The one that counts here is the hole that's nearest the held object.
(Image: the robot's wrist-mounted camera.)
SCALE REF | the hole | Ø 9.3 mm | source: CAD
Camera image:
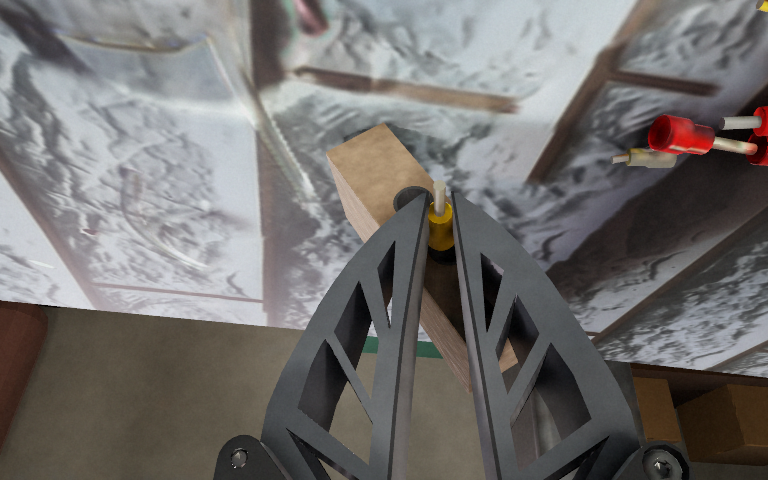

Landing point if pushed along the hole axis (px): [441, 241]
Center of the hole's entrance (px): [449, 246]
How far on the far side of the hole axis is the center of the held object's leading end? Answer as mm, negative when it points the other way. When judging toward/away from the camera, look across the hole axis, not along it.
1.6
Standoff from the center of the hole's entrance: 2.3 mm
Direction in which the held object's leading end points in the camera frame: [0.12, 0.39, 0.91]
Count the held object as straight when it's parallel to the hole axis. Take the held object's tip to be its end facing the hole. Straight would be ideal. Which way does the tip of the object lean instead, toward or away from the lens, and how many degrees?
Away from the lens, 9°
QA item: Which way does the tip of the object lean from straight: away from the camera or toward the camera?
The tip leans 9° away from the camera.
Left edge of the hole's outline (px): [430, 247]
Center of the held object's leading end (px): [441, 236]
